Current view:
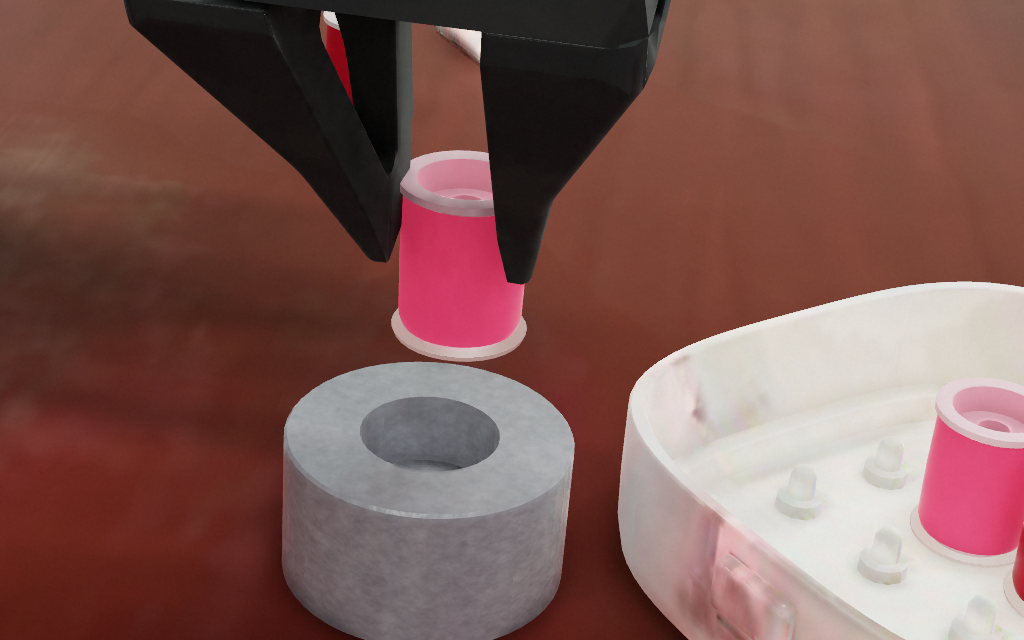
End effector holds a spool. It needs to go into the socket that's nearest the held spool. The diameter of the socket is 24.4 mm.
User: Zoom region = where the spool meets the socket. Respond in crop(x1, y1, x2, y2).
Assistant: crop(250, 110, 670, 530)
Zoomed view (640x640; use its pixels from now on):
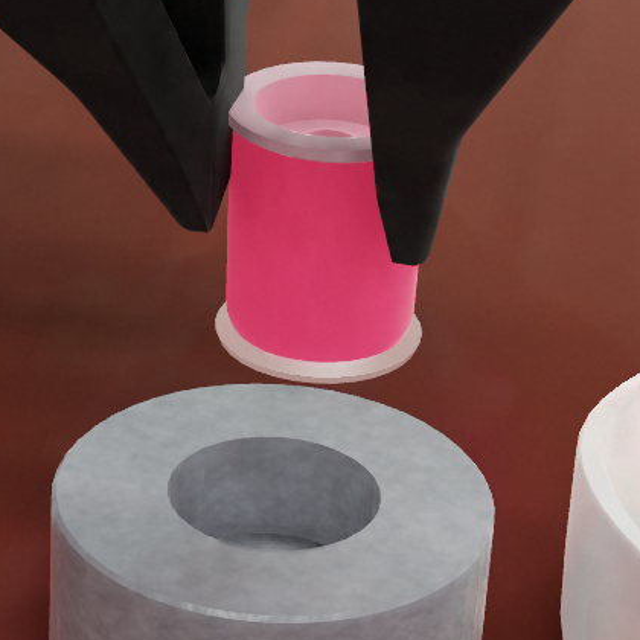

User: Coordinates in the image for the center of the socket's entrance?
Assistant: (274, 491)

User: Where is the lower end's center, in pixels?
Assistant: (318, 333)

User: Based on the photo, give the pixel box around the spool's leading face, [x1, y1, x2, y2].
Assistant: [215, 285, 420, 384]

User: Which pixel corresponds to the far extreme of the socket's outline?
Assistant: (278, 437)

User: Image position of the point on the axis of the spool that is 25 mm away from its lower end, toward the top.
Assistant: (330, 126)

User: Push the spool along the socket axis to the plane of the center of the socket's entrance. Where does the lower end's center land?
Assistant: (307, 498)

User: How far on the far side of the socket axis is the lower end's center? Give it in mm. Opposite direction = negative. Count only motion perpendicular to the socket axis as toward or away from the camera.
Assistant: -1

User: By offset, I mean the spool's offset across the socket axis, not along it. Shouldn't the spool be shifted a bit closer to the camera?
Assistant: No
